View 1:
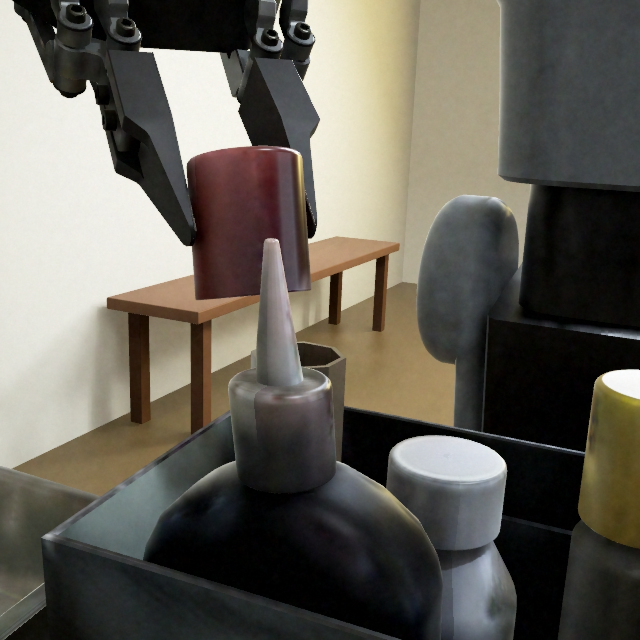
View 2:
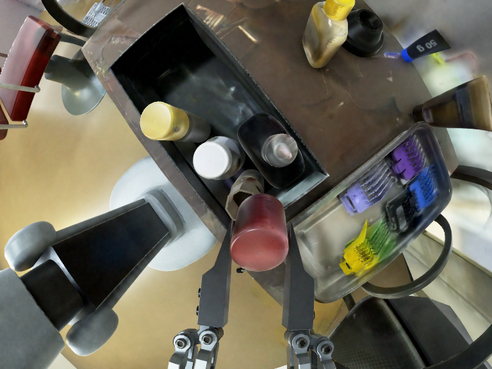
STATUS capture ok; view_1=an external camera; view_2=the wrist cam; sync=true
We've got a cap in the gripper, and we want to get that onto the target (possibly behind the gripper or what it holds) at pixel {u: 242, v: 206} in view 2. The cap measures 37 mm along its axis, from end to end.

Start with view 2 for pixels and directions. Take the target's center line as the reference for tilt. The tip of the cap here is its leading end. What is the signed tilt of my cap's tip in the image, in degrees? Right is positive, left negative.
-3°
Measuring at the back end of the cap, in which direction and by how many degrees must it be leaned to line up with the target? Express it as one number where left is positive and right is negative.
+3°
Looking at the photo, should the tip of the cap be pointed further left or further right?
It should be pointed further right.
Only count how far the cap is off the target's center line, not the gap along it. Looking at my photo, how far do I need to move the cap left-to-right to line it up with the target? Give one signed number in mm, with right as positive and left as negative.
-13.6 mm
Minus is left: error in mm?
13.6 mm
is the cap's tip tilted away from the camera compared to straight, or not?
no
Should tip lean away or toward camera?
away
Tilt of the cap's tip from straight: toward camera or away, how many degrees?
Toward, 14°
